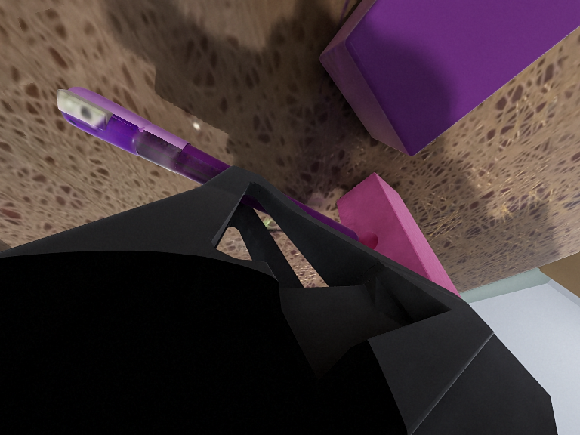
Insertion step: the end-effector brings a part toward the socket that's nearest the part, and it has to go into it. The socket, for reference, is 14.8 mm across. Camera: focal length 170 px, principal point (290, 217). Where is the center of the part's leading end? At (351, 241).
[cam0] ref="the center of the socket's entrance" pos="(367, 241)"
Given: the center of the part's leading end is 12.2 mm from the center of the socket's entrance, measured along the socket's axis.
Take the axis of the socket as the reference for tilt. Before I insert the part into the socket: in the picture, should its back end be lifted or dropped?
Lifted

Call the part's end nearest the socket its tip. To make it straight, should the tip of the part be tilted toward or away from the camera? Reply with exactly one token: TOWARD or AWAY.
AWAY

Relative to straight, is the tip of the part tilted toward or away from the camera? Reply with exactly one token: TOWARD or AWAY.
TOWARD

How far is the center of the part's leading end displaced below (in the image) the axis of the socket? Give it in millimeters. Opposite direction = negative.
4.7

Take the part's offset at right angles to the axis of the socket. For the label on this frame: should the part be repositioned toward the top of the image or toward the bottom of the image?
Top
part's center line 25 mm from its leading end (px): (320, 226)
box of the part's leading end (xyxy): [344, 232, 359, 250]
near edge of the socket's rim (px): (376, 246)
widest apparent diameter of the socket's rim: 23 px
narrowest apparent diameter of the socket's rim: 19 px
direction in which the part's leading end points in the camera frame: [0.85, 0.40, 0.35]
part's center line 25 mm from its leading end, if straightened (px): (322, 225)
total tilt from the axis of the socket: 5°
